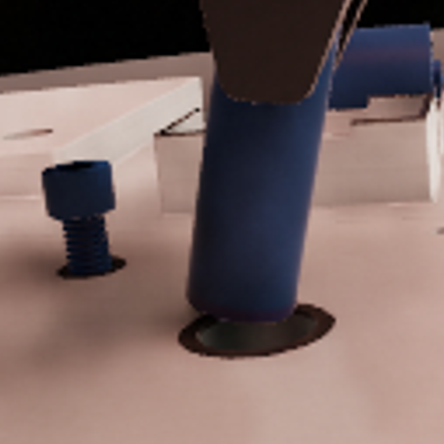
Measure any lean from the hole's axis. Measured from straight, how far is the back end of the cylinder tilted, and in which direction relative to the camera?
4°, toward the camera

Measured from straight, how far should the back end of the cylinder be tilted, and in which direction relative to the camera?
4°, away from the camera

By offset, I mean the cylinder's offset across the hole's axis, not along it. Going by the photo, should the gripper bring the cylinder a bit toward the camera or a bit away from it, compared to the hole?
A bit toward the camera, 4.3 mm.

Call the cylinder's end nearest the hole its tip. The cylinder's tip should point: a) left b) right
b

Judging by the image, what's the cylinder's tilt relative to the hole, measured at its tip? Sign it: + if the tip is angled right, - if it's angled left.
-14°

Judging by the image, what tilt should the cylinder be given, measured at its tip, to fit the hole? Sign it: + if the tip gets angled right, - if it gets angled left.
14°

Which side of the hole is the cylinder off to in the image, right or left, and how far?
Left, 2.0 mm

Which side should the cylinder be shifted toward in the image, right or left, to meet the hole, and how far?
Right, 2.0 mm

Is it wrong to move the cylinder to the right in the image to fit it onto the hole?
No
